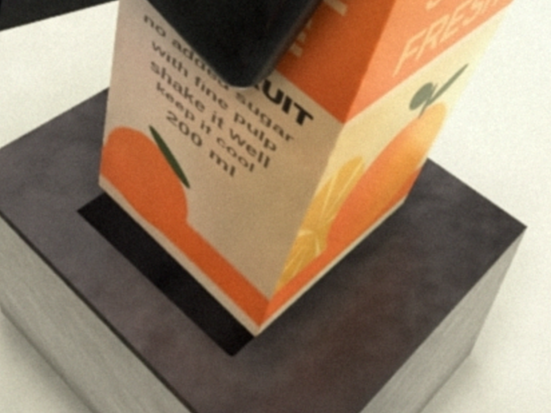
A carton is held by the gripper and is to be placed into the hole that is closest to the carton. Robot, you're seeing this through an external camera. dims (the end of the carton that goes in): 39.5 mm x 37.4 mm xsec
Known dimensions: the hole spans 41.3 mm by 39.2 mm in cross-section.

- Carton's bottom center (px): (257, 194)
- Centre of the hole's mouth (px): (239, 210)
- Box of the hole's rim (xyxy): [75, 98, 394, 359]
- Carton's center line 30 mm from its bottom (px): (295, 73)
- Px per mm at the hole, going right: 5.6
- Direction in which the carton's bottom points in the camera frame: [-0.25, 0.70, 0.67]
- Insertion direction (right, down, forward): [-0.11, 0.73, 0.67]
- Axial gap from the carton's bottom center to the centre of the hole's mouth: 5.7 mm
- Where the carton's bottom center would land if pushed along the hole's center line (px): (256, 214)
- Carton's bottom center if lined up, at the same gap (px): (240, 190)

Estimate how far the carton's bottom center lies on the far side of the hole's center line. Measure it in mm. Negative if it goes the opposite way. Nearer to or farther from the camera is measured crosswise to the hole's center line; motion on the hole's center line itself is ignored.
-0.7

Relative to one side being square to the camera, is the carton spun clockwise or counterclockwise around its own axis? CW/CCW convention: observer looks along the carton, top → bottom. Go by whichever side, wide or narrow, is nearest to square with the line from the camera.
Clockwise

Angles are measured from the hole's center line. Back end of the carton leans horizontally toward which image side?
Right

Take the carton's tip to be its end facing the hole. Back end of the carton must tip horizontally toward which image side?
Left

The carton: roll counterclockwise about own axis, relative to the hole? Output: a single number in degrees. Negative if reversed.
1.3

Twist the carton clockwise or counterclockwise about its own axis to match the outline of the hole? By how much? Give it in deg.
Clockwise, 1.3°
